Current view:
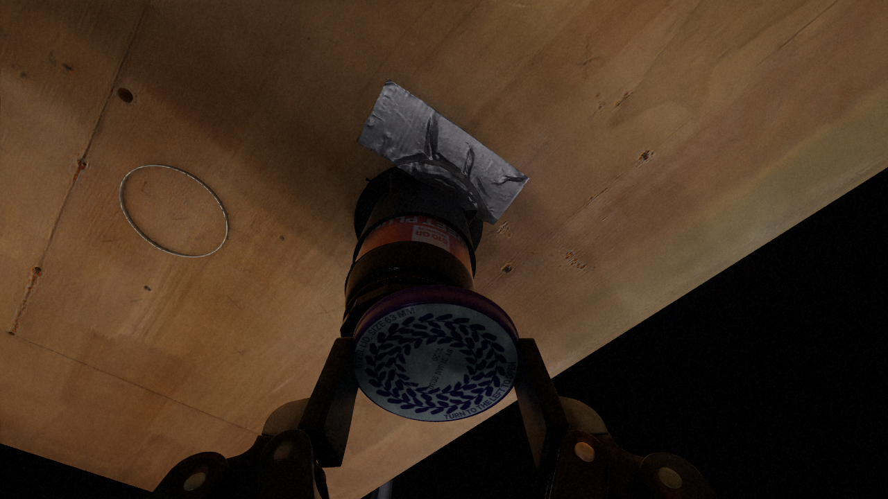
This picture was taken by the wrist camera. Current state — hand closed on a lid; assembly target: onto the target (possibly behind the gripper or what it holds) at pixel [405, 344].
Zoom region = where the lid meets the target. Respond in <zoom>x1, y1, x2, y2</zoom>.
<zoom>310, 170, 630, 490</zoom>
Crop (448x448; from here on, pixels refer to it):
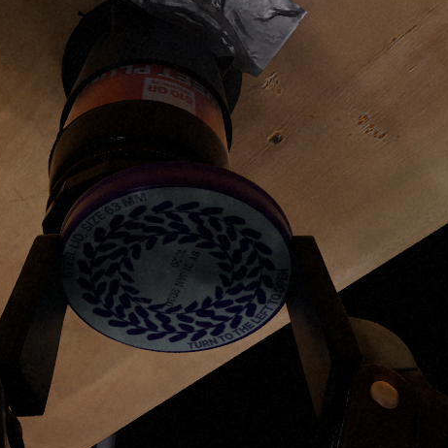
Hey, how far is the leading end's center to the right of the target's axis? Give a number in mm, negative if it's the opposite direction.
13.3
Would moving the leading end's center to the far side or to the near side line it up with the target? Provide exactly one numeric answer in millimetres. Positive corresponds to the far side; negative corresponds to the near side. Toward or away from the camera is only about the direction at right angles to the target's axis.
10.0
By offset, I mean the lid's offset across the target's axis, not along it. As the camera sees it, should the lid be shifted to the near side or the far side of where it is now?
the far side
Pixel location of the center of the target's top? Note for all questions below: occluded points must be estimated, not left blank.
[134, 243]
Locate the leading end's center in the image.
[176, 256]
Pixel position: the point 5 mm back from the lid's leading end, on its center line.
[176, 269]
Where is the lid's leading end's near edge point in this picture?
[186, 159]
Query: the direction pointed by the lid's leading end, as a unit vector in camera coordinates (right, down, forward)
[-0.01, -0.46, 0.89]
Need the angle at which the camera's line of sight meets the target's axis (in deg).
46
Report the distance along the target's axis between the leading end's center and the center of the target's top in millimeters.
13.9 mm
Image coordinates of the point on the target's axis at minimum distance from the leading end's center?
[129, 278]
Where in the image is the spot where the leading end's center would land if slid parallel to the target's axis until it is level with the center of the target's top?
[176, 222]
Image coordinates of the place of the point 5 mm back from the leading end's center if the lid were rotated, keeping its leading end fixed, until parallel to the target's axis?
[176, 269]
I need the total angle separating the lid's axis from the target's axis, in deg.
1
